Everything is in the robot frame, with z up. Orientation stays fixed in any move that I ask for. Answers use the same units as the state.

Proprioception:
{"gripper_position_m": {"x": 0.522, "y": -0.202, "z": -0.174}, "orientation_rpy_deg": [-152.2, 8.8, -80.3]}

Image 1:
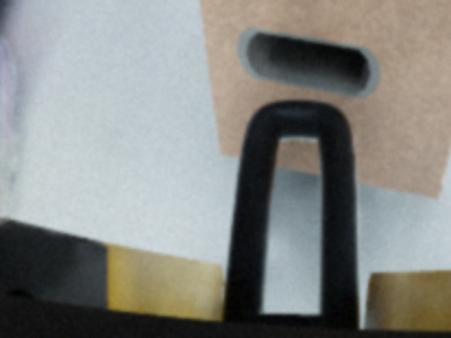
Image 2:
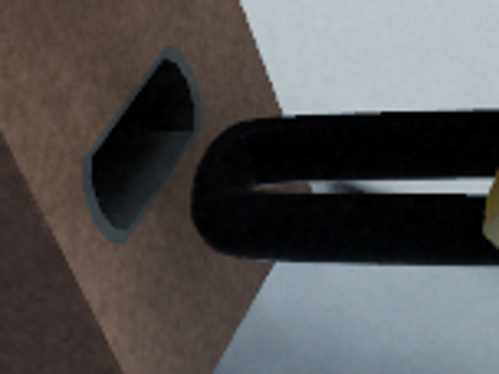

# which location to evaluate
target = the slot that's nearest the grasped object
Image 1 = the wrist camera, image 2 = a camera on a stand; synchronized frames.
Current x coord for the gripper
0.522
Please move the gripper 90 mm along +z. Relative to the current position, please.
{"x": 0.000, "y": 0.000, "z": 0.090}
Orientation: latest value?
[-152.2, 8.8, -80.3]
